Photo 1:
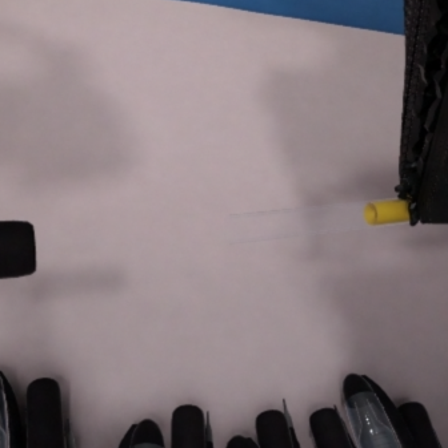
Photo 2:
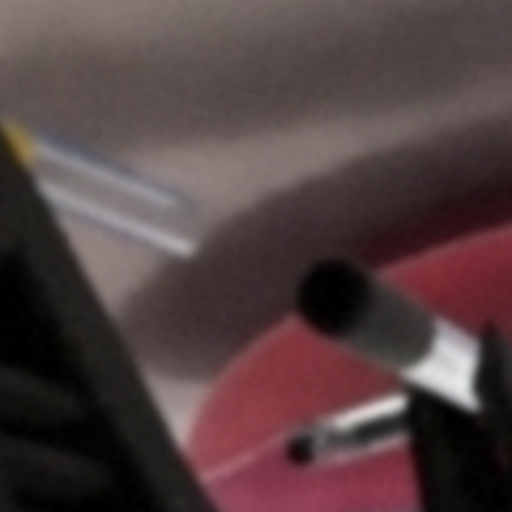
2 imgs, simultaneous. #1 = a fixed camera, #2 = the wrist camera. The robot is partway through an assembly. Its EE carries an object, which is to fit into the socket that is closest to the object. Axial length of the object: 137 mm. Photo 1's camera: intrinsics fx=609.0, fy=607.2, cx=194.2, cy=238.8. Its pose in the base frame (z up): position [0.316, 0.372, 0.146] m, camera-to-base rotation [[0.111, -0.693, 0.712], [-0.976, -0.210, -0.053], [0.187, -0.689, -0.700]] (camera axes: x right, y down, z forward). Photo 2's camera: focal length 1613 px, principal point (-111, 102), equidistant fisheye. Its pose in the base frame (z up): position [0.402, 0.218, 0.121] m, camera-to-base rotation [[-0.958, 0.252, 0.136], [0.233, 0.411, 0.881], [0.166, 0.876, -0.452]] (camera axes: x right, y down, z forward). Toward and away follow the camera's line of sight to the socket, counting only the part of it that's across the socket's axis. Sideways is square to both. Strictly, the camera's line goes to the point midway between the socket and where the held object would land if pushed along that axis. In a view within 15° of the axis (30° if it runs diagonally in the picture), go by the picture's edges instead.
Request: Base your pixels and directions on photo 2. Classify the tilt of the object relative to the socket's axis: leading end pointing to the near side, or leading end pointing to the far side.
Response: Far side
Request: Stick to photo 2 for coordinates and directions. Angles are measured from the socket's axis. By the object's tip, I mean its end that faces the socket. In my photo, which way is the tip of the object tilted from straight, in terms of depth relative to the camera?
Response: Away from the camera
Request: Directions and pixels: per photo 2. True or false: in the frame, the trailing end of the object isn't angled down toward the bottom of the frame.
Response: False
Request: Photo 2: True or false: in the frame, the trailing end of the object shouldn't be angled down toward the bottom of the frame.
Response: True
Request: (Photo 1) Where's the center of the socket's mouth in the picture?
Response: (33, 248)
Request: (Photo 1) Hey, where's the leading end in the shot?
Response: (229, 229)
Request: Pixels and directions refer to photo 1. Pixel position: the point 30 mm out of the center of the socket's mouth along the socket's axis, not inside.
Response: (201, 240)
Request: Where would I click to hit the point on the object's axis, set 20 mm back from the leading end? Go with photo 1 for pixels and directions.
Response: (323, 219)
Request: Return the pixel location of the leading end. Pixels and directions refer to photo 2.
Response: (182, 226)
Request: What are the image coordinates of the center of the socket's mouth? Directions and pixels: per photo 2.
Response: (329, 294)
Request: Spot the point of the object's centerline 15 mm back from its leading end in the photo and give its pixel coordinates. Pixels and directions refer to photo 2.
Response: (105, 194)
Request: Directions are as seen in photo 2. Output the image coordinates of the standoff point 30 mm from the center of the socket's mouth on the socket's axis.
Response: (217, 224)
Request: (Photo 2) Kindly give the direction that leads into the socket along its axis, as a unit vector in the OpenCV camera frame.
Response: [0.59, 0.32, 0.74]
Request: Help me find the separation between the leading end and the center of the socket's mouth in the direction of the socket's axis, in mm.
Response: 35.6 mm
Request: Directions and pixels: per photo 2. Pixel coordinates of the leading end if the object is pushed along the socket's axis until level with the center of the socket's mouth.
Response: (321, 309)
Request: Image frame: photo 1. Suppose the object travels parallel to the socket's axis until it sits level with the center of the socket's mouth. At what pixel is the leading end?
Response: (33, 236)
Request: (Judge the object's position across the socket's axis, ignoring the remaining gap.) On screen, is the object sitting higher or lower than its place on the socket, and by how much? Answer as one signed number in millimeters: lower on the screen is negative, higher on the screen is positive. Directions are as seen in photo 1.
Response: +1.9 mm
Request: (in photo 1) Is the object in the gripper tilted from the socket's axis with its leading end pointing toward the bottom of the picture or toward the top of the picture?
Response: Down
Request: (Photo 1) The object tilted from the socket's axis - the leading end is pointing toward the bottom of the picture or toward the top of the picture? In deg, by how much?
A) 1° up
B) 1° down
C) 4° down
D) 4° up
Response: C
